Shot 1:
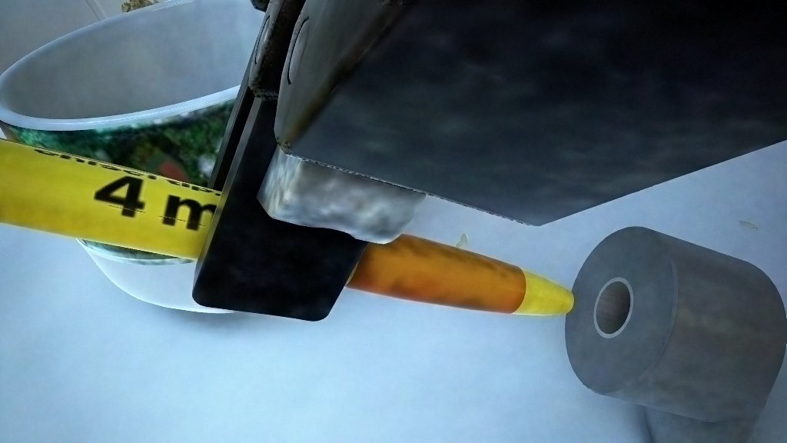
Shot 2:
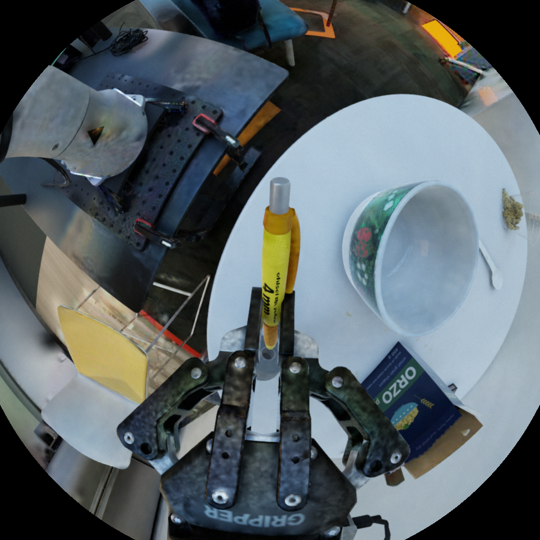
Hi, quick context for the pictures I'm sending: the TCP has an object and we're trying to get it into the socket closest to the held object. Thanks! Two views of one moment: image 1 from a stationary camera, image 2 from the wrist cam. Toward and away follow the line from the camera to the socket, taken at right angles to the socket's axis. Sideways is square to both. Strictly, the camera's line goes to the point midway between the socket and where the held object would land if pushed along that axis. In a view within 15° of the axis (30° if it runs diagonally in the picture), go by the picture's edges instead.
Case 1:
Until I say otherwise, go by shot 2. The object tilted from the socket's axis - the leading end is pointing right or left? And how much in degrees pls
Right, 9 deg

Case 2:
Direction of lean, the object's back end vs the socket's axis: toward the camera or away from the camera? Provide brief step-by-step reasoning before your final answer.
Leading end at (270, 347)
50 mm back along its center line: (271, 318)
If it were straight, that would be at (287, 315)
The difference has a component of 9.0 px toward the camera
At about 1.28 px/mm, that's 9.0 / 1.28 = 7.0 mm
Its back end leans asin(7.0 / 50) = 8° that way, so its leading end points away from the camera
=> Toward

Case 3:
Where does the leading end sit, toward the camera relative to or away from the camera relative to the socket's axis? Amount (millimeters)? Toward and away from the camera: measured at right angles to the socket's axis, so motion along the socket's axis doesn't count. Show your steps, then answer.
Shot 2: leading end at (270, 347), socket at (268, 353)
Shot 1: leading end at (567, 301), socket at (612, 307)
Let g be the gap along the axis, d the offset away from shot 2's camera, and s the offset to the right in shot 2
s ≈ -1.1 mm
In shot 2 it looks 5.7 mm out along the axis: 0.43 g + 0.9 d + 0.01 s = 5.7
In shot 1 it looks 9.0 mm out along the axis: 0.83 g + 0.48 d + 0.28 s = 9.0
Solving: g = 10.4 mm, d = 1.4 mm
=> Away, 1.4 mm
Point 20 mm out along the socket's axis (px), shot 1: (530, 283)
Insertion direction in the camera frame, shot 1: [0.94, 0.29, 0.21]
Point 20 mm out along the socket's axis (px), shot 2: (273, 344)
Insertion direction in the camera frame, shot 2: [-0.22, 0.69, 0.69]
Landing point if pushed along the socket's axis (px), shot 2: (267, 351)
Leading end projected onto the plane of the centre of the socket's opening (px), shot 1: (608, 314)
